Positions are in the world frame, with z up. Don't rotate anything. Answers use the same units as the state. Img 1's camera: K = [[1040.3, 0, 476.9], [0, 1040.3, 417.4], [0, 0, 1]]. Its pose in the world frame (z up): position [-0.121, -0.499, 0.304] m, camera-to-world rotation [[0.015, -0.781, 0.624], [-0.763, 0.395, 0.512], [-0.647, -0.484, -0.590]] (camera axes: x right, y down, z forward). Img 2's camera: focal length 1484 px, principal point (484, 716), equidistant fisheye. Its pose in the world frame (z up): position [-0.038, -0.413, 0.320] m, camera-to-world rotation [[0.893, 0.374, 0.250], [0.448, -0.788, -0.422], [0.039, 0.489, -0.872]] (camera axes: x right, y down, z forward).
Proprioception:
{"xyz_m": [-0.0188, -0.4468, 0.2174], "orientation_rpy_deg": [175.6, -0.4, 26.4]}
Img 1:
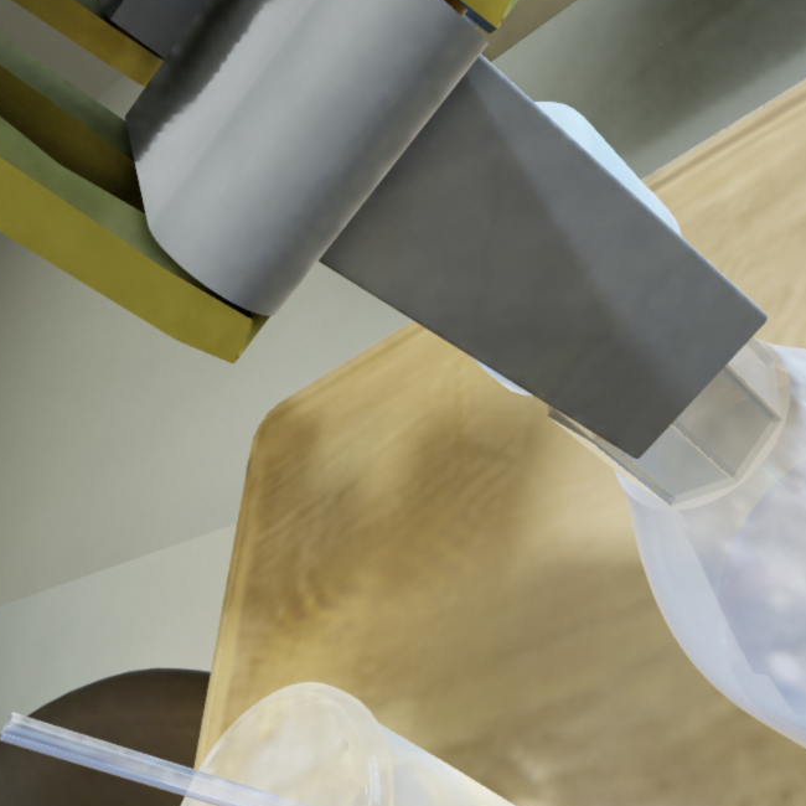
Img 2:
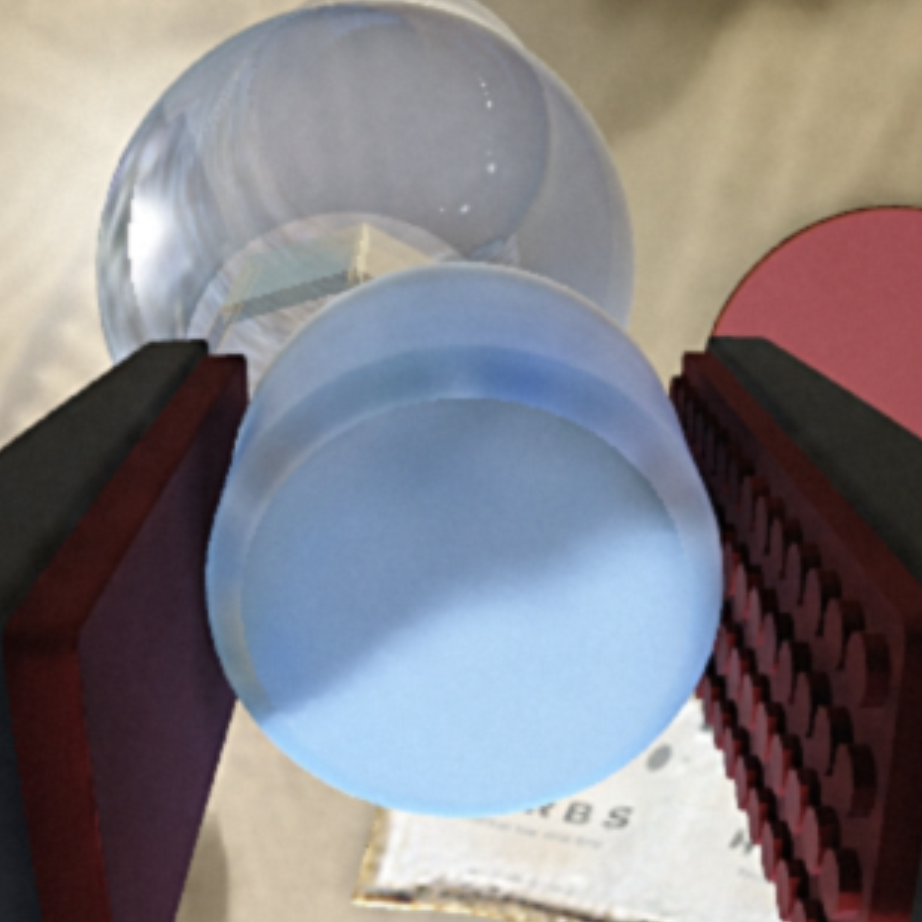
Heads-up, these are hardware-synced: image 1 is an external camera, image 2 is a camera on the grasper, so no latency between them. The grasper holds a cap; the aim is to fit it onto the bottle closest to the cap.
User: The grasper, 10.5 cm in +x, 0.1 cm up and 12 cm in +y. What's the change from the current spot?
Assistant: [0.1050, 0.1200, 0.0010]
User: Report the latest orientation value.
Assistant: [175.6, -0.4, 26.4]
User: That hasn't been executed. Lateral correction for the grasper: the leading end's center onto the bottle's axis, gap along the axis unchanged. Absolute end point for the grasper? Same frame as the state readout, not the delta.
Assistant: [-0.0274, -0.4498, 0.2174]
